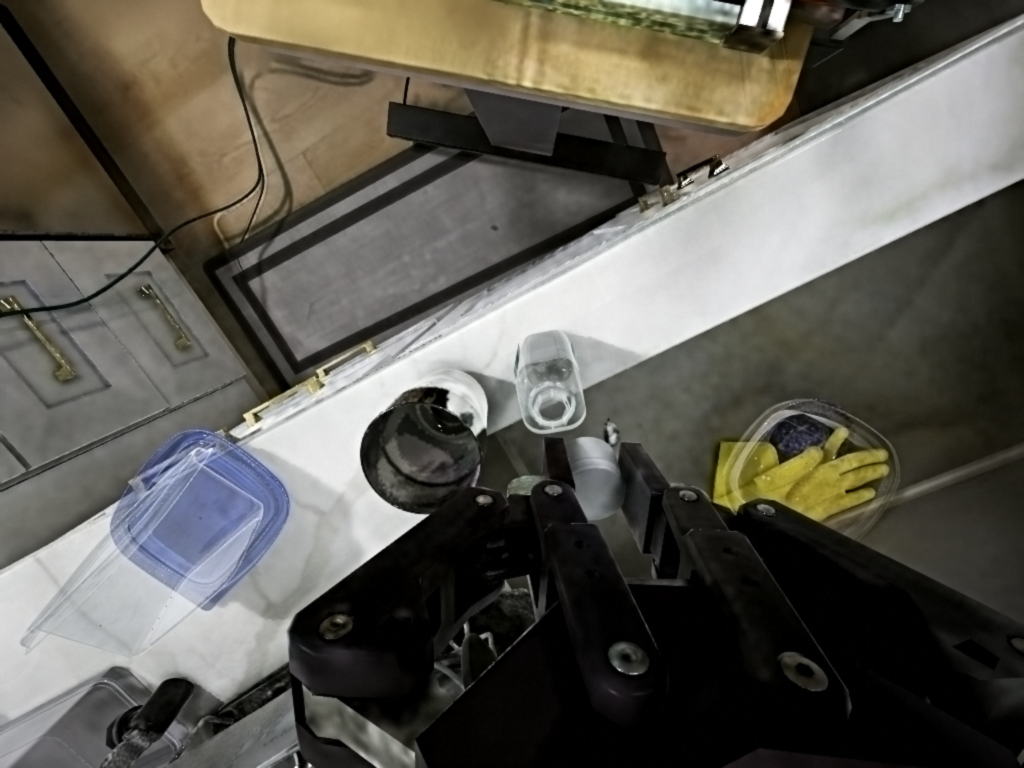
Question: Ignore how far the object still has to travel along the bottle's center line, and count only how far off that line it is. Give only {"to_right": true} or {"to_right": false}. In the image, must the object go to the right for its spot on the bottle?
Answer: {"to_right": false}
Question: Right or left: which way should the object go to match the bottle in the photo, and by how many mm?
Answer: Left, 10 mm
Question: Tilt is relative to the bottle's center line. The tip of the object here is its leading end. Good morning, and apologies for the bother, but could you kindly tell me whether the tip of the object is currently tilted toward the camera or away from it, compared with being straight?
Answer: Toward
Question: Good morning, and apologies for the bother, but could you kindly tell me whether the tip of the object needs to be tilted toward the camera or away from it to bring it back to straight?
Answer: Away
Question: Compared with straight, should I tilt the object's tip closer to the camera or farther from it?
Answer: Farther from the camera.
